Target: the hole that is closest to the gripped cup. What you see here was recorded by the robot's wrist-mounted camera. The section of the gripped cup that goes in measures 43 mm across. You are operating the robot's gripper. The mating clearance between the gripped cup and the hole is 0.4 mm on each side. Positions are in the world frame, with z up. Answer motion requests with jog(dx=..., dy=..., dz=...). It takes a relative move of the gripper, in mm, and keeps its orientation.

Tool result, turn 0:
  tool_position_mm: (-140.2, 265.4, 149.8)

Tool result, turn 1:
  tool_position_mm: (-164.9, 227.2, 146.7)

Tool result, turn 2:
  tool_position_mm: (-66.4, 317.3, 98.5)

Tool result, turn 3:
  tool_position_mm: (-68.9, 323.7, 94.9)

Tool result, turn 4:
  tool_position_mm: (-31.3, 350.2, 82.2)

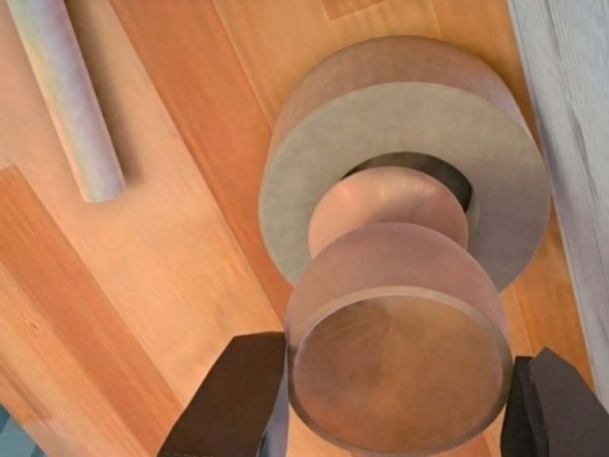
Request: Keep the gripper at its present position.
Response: jog(dx=0.0, dy=0.0, dz=0.0)
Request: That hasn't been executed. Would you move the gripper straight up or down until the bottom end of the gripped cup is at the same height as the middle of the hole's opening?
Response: jog(dx=0.0, dy=0.0, dz=-10.7)
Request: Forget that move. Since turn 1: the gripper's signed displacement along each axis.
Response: (133.6, 123.0, -64.5)
